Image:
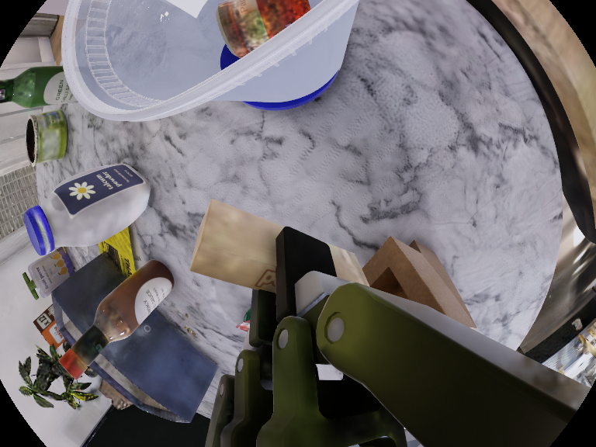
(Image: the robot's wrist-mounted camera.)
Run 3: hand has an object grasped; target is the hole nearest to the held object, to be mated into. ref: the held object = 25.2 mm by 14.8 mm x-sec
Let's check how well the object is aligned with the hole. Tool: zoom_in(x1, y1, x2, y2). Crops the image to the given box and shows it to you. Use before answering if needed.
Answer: zoom_in(120, 50, 450, 380)
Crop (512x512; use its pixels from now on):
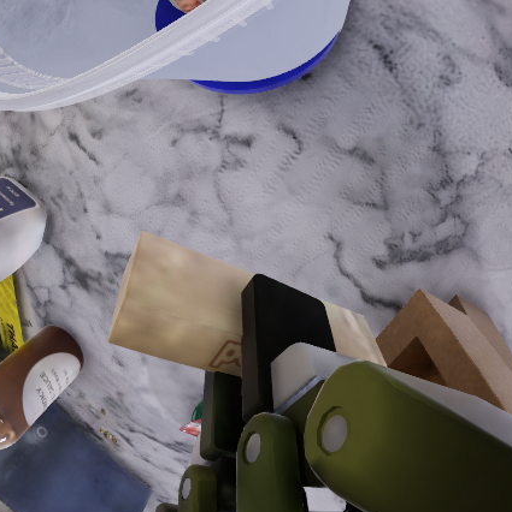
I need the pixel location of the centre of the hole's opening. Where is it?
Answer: (415, 377)
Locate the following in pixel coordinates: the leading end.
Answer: (362, 357)
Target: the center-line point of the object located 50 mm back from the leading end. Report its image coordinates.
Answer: (218, 314)
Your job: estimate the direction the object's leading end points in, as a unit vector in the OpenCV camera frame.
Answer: [0.83, 0.34, 0.44]
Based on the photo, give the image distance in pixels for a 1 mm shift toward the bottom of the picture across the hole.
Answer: 2.6
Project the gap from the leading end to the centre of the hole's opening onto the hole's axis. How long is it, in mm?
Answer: 35 mm
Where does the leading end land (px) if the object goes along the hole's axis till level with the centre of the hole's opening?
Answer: (427, 379)
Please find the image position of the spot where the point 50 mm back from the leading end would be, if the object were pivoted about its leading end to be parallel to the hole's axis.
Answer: (217, 304)
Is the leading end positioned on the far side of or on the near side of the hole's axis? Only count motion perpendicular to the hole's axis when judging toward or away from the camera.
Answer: near side
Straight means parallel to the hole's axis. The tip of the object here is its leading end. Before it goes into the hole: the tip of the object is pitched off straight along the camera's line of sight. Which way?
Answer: Away from the lens
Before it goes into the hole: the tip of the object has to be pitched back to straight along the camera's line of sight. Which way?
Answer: Toward the lens
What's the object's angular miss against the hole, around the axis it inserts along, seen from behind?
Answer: 5 degrees clockwise
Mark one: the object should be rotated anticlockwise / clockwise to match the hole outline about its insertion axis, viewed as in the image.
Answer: anticlockwise
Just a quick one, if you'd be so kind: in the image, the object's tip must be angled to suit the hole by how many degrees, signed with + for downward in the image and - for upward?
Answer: +3°
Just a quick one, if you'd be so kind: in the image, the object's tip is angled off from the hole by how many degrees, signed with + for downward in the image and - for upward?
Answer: -3°
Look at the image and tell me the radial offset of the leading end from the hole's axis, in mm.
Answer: 6 mm
